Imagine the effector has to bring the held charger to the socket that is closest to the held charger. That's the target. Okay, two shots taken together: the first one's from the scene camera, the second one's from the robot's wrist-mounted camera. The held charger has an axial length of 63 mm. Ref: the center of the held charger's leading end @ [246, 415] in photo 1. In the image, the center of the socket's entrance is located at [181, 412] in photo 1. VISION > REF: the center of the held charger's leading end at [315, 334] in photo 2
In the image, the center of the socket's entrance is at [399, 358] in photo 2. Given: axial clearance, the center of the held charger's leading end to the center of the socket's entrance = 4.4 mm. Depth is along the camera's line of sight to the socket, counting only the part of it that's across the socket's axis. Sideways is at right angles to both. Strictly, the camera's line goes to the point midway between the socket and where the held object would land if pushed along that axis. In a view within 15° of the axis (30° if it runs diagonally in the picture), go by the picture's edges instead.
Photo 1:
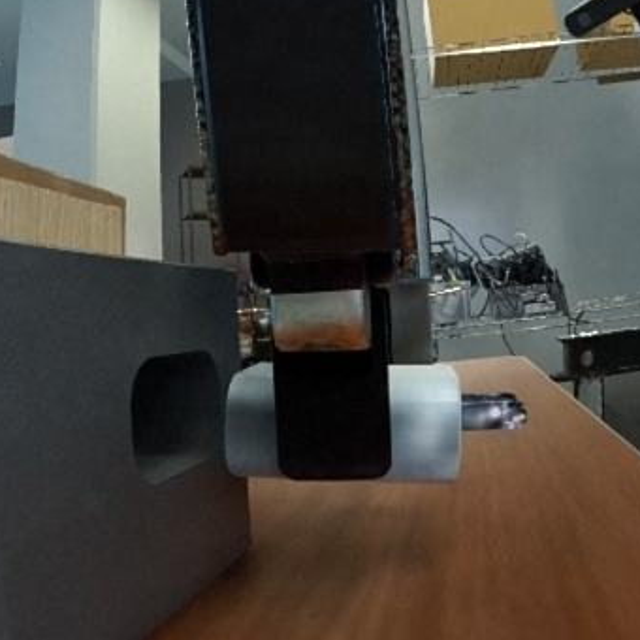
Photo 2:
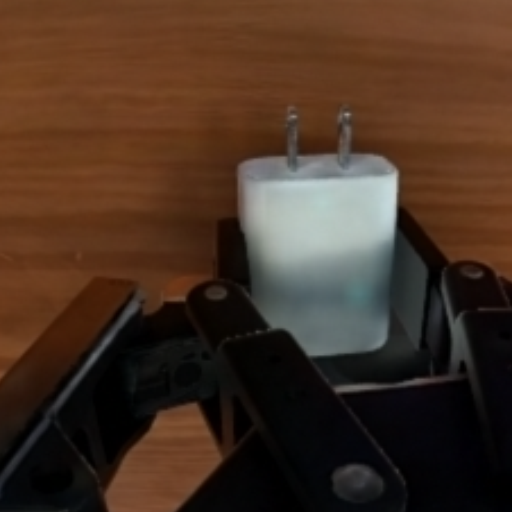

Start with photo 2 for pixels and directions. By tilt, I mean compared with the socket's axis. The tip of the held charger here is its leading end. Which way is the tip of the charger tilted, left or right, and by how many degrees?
Right, 8 degrees
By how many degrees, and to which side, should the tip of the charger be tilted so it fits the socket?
8° to the left
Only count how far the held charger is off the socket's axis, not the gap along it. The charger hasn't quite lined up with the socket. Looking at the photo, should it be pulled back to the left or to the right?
It should be pulled back to the right.
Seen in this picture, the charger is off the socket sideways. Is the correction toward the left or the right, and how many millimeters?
Toward the right, 24 mm
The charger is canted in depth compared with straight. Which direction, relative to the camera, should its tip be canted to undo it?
Away from the camera
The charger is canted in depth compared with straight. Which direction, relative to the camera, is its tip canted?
Toward the camera
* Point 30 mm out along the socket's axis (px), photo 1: [327, 413]
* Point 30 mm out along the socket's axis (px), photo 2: [424, 263]
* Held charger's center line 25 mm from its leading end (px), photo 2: [316, 250]
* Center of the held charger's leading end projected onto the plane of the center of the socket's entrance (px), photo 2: [312, 347]
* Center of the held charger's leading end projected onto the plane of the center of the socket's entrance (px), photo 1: [228, 415]
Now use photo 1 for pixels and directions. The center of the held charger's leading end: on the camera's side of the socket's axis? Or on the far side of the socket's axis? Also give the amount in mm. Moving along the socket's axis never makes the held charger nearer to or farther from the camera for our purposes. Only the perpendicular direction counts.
25 mm to the far side
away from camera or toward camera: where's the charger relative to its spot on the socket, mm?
away from camera, 25 mm
